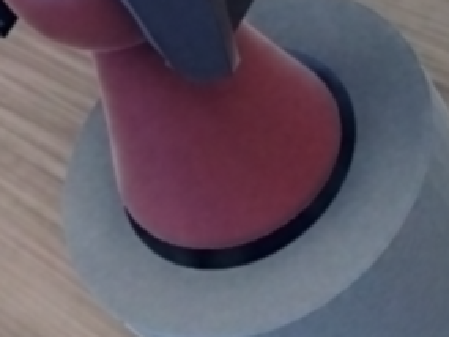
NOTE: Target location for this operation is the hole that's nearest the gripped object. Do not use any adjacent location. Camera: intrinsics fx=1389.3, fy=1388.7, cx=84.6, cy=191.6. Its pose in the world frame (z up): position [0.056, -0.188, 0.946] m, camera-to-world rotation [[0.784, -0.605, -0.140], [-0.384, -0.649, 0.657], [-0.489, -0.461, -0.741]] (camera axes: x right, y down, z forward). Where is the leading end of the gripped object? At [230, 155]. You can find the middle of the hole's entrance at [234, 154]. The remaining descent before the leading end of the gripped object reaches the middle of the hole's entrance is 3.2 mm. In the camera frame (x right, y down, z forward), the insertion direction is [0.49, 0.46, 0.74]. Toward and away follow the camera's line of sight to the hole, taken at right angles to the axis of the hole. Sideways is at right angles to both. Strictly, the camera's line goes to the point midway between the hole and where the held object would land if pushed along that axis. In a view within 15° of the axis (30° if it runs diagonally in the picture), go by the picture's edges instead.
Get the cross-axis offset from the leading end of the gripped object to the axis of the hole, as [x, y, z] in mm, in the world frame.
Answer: [0.5, 2.3, 0.0]
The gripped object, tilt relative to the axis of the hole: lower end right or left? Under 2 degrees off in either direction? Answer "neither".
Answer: Left
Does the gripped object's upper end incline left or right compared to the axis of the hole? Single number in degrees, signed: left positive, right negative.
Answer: -8
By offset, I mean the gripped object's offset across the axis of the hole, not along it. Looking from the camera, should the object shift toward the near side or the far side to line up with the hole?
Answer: Far side
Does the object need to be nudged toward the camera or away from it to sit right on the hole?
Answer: Away from it
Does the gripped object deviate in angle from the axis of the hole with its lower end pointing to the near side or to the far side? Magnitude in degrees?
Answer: 1 degree to the near side
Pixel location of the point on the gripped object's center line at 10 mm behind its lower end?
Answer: [211, 120]
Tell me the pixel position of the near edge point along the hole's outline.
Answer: [302, 234]
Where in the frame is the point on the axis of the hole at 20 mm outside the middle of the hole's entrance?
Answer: [183, 94]
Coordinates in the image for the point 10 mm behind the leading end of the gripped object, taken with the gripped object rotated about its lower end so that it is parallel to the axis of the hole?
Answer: [205, 126]
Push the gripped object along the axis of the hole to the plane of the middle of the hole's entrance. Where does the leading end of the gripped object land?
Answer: [238, 164]
